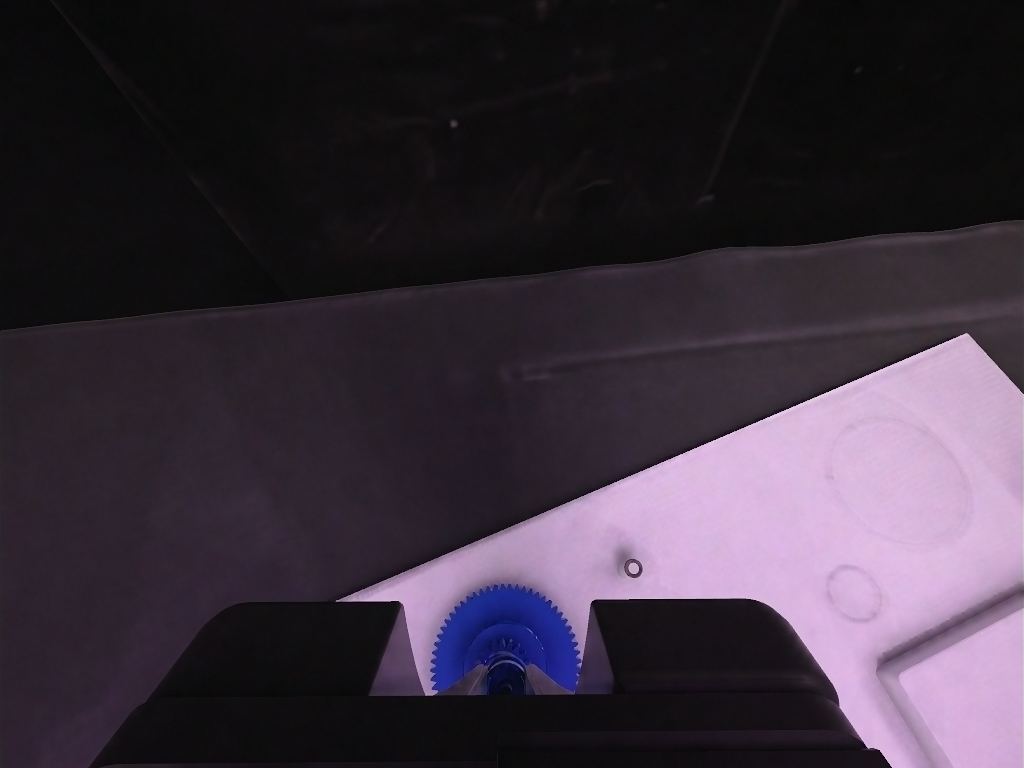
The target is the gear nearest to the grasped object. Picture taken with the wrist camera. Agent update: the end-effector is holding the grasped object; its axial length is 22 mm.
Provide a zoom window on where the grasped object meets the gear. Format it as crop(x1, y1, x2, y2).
crop(450, 630, 560, 740)
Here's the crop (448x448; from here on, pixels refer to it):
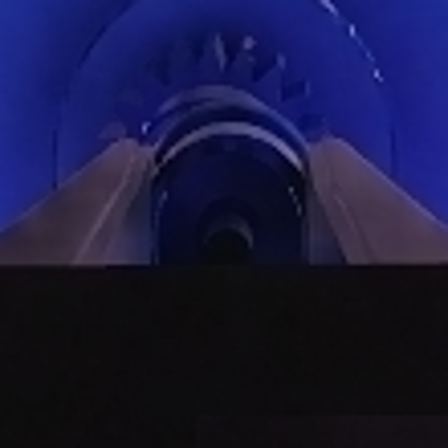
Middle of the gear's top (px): (207,200)
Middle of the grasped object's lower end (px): (231,203)
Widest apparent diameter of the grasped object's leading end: 215 px
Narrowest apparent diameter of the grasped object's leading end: 184 px
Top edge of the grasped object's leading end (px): (232,98)
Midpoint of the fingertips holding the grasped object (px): (221,191)
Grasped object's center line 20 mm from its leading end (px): (227,255)
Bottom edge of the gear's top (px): (206,307)
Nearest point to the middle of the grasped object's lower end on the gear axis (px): (198,235)
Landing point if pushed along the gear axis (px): (237,171)
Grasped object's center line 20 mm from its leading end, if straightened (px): (222,254)
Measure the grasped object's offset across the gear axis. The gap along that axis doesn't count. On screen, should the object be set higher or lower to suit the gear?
lower
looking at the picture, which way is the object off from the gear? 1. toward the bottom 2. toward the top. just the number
2
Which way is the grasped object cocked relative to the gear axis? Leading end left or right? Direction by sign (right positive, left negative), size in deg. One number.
-1
